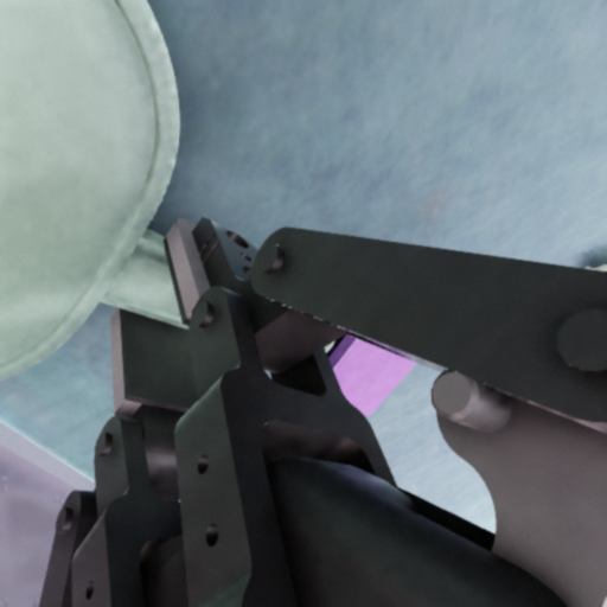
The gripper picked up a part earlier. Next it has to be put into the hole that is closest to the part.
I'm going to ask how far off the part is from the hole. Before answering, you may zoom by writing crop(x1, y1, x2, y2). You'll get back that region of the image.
crop(250, 290, 370, 410)
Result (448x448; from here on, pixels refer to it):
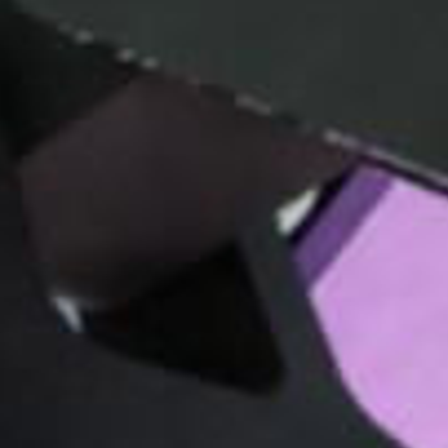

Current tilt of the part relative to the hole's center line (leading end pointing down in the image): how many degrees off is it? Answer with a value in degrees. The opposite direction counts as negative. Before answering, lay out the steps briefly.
Leading end at (284, 204)
10 mm back along its center line: (212, 175)
If it were straight, that would be at (205, 190)
The difference has a component of 15.4 px up in the image
At about 10.72 px/mm, that's 15.4 / 10.72 = 1.4 mm
Its rear end leans asin(1.4 / 10) = 8° that way, so its leading end points down in the image
So: 8
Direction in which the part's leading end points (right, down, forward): [0.70, 0.33, 0.63]
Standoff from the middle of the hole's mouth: 1.4 mm
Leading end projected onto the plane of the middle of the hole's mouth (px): (294, 206)
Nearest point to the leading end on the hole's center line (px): (280, 205)
